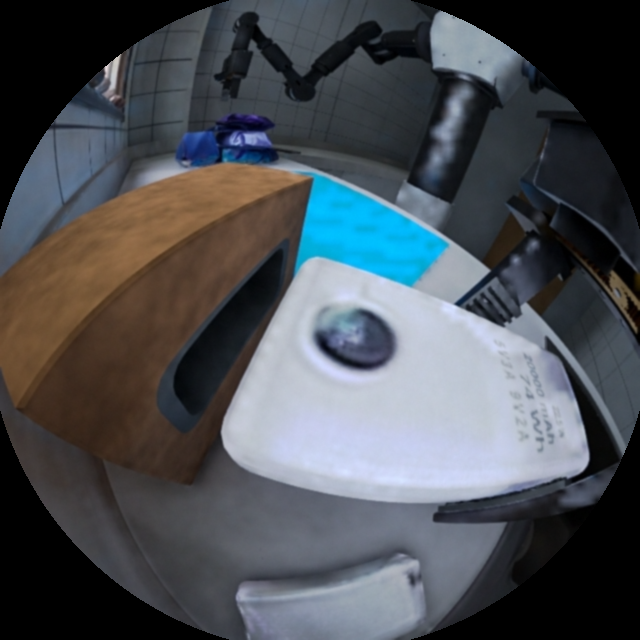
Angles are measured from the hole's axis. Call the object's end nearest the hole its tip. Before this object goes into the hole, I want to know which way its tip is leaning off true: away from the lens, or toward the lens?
Toward the lens

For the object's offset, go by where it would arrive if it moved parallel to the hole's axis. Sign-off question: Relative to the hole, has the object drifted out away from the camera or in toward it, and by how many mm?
In toward the camera, 10.2 mm

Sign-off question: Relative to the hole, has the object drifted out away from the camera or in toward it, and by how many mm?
In toward the camera, 10.2 mm

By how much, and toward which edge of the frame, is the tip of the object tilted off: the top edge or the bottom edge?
3° toward the bottom edge

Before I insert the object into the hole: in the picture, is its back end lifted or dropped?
Lifted

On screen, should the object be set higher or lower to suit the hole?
higher

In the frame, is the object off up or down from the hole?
down
